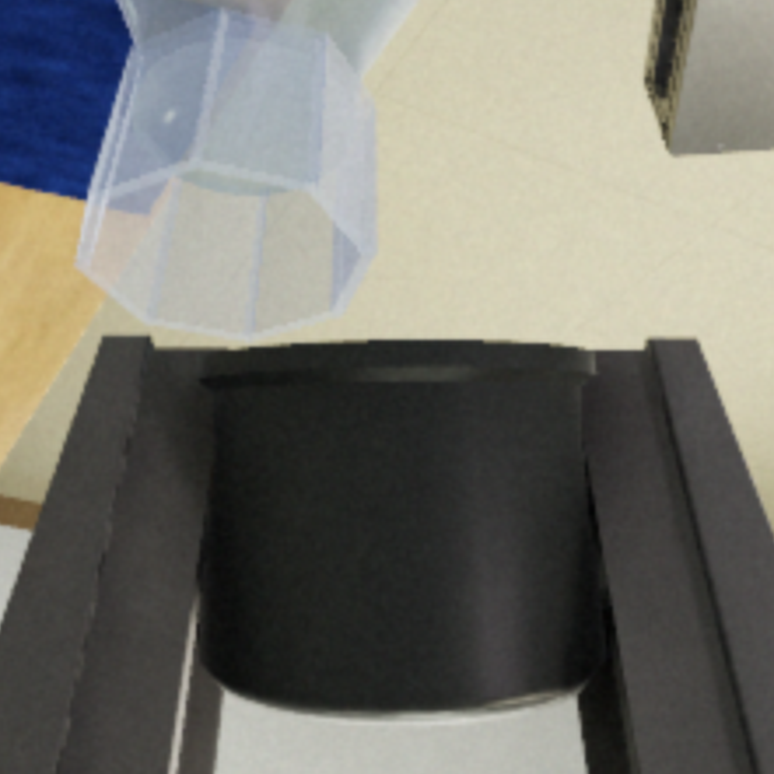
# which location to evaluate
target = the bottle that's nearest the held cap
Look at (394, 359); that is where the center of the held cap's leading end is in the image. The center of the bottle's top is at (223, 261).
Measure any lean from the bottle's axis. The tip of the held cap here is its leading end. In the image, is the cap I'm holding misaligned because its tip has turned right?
No

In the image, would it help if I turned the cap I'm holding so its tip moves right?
Yes

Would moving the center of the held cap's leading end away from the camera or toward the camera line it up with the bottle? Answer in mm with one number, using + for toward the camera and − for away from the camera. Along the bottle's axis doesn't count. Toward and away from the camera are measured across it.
2

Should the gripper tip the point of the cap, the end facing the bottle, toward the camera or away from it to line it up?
Away from it
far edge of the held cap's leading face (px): (375, 373)
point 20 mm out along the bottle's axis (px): (197, 452)
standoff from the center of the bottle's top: 10 mm
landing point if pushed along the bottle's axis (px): (391, 276)
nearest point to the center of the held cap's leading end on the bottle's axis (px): (212, 344)
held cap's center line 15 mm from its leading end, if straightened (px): (399, 519)
